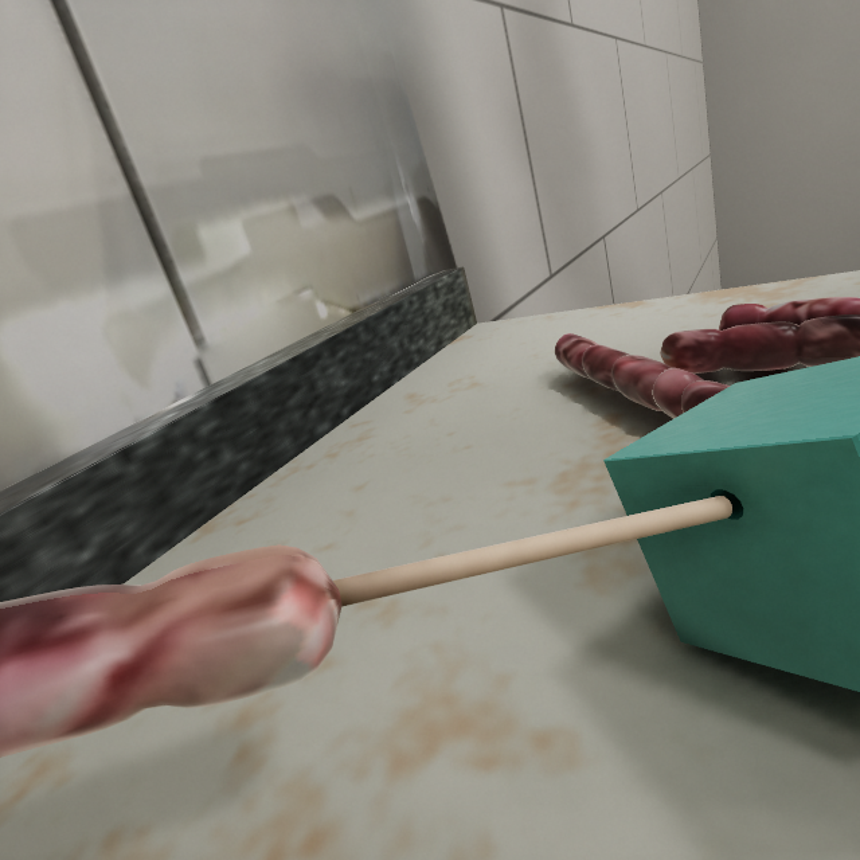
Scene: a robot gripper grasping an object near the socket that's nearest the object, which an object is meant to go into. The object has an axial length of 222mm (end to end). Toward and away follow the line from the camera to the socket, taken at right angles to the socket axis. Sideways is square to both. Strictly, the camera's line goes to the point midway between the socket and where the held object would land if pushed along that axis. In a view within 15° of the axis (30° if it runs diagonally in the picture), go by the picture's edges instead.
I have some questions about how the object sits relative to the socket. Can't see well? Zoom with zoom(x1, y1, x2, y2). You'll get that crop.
zoom(620, 440, 790, 610)
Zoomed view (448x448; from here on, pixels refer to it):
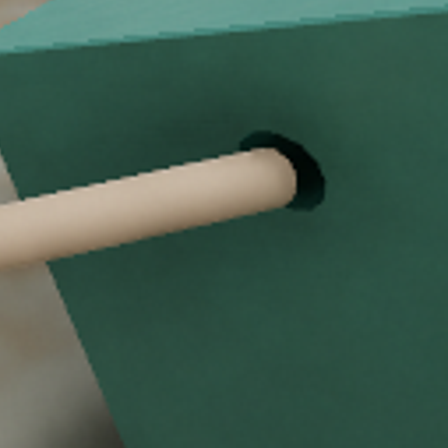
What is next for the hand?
Tilt the object's tail end 17 degrees toward the bottom of the picture, pivoting on its leading end. Move the object 2.8 mm away from the viewer. Then guide it straight in.
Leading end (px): (279,175)
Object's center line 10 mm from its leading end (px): (160,203)
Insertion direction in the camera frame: [0.83, -0.39, 0.40]
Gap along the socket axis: 2.9 mm
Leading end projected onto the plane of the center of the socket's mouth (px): (305,157)
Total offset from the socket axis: 2.8 mm
